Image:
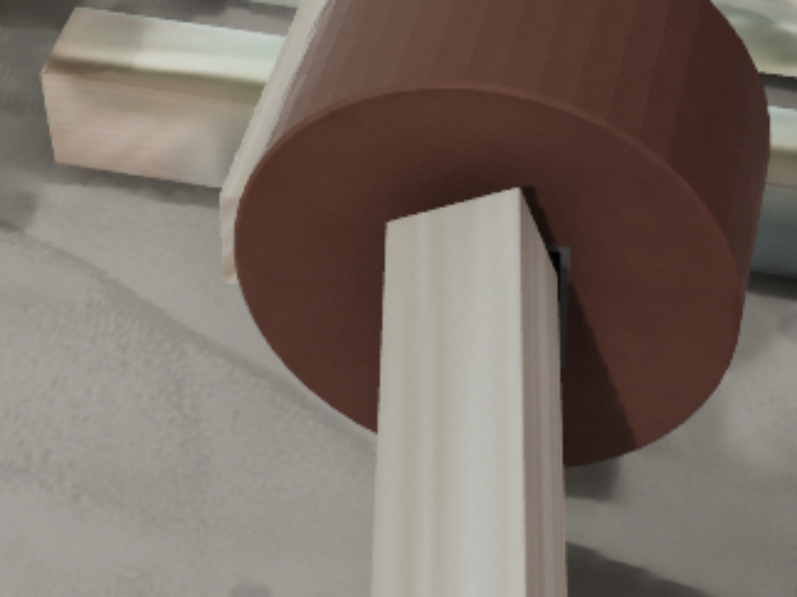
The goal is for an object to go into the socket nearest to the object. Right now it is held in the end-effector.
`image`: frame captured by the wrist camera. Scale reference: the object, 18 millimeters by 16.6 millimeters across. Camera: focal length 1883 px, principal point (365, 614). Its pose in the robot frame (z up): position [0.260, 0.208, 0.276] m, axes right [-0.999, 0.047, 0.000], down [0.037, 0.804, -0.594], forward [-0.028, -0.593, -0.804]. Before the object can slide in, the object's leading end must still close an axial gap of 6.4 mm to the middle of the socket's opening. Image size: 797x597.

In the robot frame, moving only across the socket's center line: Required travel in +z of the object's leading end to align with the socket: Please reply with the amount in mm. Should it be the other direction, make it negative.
-14.8
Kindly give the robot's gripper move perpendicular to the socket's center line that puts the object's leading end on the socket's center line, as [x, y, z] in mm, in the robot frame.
[-0.4, 0.1, -14.8]
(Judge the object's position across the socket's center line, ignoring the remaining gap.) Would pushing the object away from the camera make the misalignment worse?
No
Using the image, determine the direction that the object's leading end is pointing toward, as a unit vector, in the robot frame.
[-0.08, -1.00, 0.03]
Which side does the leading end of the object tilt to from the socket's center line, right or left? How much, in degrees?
left, 12 degrees
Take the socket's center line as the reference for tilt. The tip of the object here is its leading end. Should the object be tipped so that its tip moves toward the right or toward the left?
Its tip should move toward the right.
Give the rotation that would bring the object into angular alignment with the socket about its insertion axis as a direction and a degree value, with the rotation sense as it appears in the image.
clockwise 18 deg
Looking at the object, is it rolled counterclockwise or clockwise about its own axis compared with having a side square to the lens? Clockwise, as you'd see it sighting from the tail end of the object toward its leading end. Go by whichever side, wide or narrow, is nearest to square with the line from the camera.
counterclockwise
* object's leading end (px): (473, 248)
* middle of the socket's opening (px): (480, 298)
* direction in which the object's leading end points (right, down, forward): [0.04, -0.82, 0.57]
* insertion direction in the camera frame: [0.24, -0.78, 0.58]
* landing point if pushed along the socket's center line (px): (482, 216)
